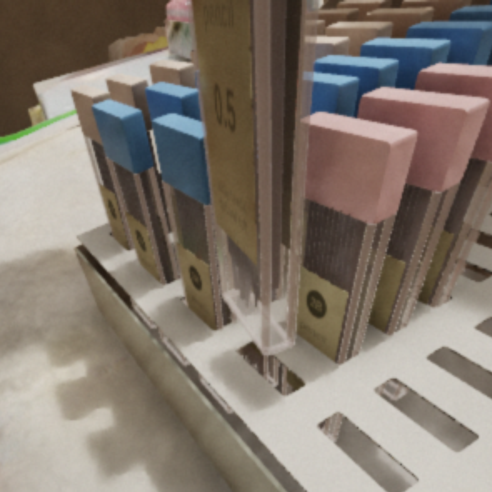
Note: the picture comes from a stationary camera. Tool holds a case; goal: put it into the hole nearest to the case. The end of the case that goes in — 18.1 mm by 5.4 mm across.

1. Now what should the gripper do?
Twist the case 12° counterclockwise, as seen from its top. Shift the case 3 mm right and 8 mm farther from the camera. Then guide it straight in.
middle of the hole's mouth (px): [268, 366]
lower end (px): [254, 320]
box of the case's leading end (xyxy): [220, 288, 296, 359]
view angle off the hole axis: 44°
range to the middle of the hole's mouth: 8.4 cm
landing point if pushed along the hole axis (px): [256, 394]
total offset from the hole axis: 8 mm
